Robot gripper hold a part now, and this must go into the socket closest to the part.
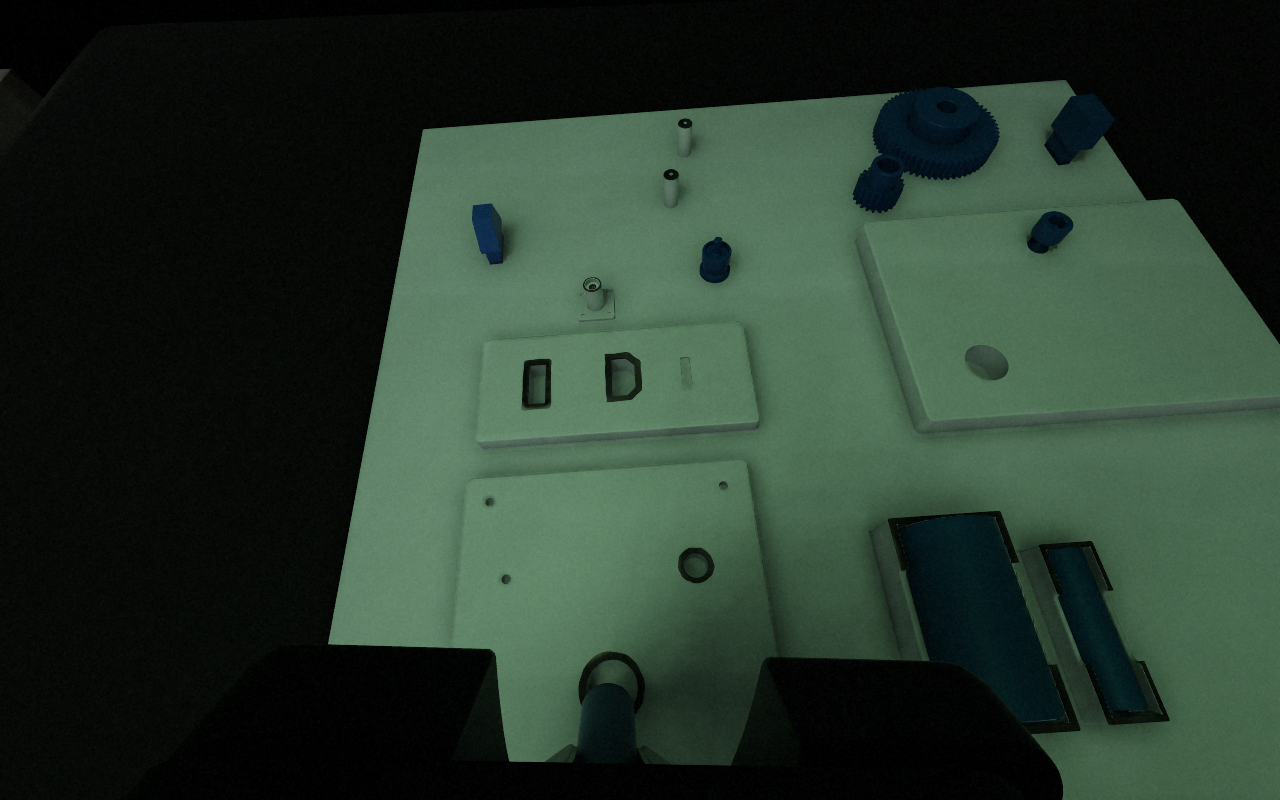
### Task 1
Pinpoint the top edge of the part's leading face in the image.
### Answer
[608, 682]

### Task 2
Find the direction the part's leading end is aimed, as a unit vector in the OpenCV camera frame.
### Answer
[-0.05, 0.07, 1.00]

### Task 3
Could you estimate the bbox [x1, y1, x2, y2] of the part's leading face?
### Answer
[581, 682, 633, 736]

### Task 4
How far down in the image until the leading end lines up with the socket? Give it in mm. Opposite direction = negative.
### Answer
-5.4

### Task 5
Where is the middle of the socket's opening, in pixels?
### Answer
[611, 688]

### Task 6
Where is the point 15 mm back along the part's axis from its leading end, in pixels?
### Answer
[607, 736]

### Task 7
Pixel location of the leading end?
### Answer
[607, 709]

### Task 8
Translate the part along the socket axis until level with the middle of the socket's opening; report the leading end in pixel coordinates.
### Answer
[611, 707]

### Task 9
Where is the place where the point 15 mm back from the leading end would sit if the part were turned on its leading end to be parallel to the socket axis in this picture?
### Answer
[602, 712]

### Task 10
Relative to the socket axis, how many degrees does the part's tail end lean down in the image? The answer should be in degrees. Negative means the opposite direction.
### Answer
23

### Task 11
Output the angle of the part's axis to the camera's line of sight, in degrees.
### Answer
26°

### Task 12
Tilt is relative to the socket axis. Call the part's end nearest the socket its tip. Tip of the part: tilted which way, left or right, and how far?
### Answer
5° to the left

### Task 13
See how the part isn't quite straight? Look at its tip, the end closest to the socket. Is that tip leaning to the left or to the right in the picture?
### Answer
Left
